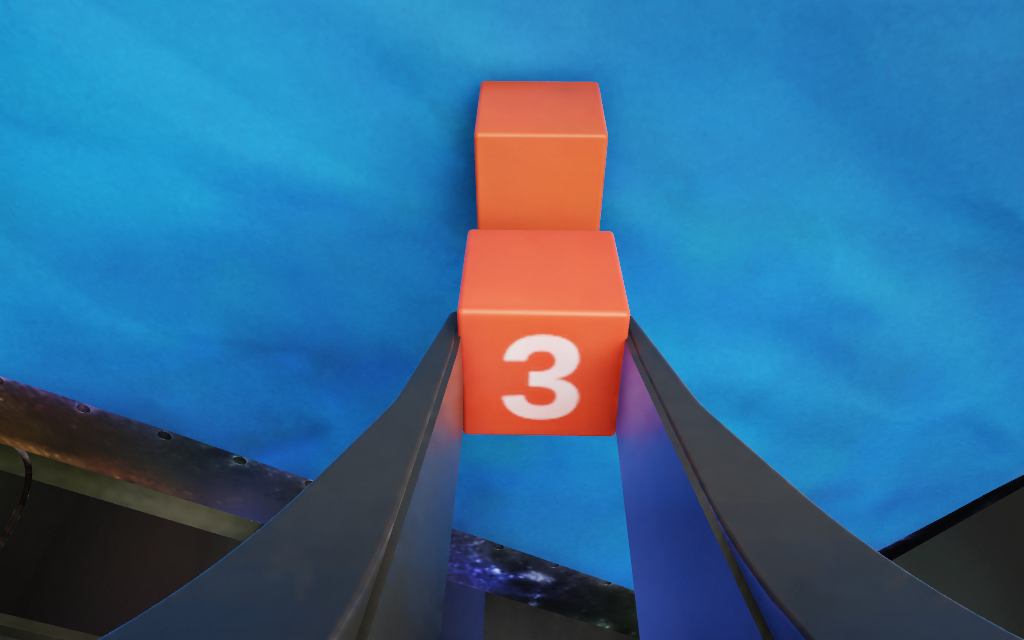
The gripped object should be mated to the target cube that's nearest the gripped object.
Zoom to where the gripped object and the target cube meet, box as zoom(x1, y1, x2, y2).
zoom(370, 0, 860, 490)
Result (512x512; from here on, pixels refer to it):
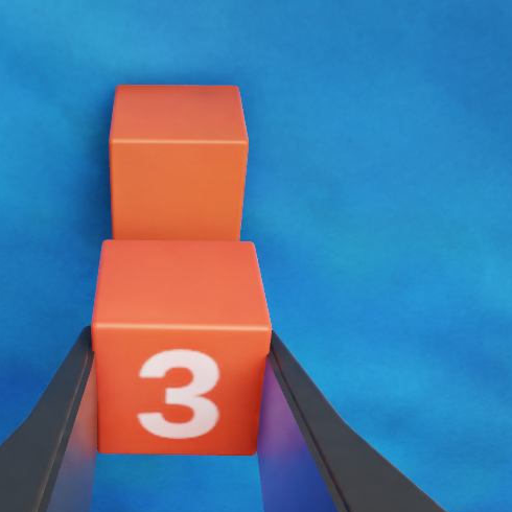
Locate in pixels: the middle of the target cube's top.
(177, 201)
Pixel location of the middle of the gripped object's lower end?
(176, 302)
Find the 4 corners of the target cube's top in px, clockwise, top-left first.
(107, 139), (250, 140), (238, 257), (112, 256)
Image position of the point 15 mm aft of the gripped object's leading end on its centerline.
(177, 345)
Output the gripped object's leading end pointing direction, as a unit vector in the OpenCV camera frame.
[0.01, -0.58, 0.81]
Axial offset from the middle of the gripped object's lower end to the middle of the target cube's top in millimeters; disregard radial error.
25 mm
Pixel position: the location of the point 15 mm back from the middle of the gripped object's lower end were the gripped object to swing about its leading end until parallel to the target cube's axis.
(176, 351)
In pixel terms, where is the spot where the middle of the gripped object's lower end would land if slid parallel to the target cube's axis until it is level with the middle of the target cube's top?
(175, 236)
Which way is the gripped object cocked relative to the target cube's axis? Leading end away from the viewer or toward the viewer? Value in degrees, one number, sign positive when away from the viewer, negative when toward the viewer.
+5
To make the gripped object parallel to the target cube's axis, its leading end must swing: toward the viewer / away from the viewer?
Toward
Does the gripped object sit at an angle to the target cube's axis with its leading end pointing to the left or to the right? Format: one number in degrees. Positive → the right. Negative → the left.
0
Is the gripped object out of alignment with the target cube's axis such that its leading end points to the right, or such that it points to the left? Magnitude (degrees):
0°
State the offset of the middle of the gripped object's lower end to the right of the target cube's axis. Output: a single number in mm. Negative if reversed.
-1
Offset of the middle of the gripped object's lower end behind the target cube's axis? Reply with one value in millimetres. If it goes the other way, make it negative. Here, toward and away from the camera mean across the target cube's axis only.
+9
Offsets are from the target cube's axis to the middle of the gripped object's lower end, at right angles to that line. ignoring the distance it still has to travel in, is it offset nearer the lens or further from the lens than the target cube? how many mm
further from the lens, 9 mm
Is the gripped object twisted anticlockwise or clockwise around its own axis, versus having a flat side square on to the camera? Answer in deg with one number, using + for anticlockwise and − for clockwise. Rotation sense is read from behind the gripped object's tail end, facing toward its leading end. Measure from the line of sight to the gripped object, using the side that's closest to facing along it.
-3
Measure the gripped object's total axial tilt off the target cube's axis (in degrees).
5
